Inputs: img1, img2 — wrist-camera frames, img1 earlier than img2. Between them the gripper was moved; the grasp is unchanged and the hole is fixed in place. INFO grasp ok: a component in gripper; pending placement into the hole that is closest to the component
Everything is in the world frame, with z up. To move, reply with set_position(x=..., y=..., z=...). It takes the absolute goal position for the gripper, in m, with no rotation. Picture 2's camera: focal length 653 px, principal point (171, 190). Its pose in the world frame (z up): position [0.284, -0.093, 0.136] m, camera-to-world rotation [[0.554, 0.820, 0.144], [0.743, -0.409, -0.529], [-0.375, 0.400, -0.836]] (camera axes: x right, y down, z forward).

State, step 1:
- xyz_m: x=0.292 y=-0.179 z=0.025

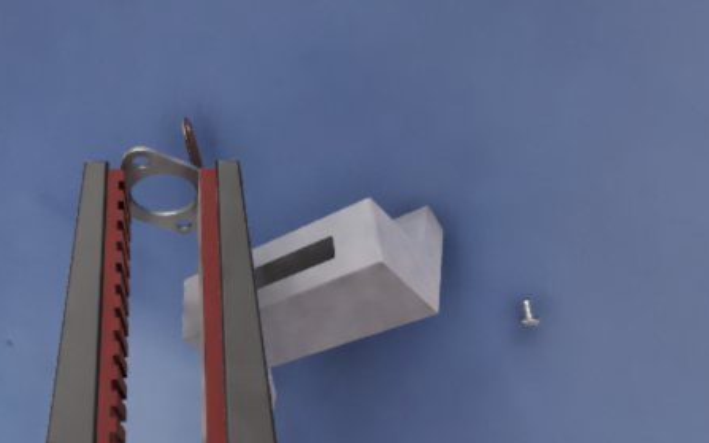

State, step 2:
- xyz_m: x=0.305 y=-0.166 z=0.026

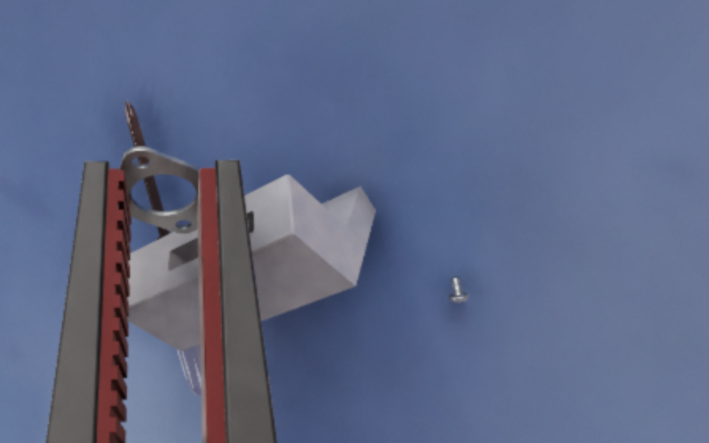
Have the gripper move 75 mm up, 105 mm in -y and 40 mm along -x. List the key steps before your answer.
Now at x=0.305 y=-0.166 z=0.026
Move by x=-0.040 y=-0.105 z=0.075
x: 0.305 - 0.040 = 0.265
y: -0.166 - 0.105 = -0.271
z: 0.026 + 0.075 = 0.101
Final answer: set_position(x=0.265, y=-0.271, z=0.101)
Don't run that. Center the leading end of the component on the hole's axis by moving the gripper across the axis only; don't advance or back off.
set_position(x=0.304, y=-0.167, z=0.024)
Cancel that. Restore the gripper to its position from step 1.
set_position(x=0.292, y=-0.179, z=0.025)
